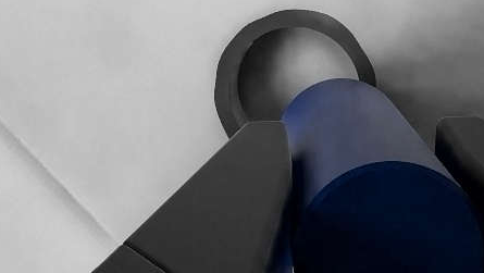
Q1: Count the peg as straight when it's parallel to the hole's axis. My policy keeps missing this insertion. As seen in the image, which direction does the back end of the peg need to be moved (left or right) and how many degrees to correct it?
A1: Left, 8.0 degrees

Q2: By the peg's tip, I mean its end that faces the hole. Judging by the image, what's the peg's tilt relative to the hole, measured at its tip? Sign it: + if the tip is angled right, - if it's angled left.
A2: -8.0°

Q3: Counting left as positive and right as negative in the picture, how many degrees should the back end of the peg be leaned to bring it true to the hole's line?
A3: 8.0°

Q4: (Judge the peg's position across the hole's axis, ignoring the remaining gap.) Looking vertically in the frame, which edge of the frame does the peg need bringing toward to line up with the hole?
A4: The top edge

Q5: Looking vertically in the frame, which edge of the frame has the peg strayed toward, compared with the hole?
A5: The bottom edge

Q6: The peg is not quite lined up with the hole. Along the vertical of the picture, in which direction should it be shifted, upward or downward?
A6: Upward

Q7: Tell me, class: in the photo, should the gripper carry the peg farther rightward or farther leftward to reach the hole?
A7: It should carry it farther leftward.
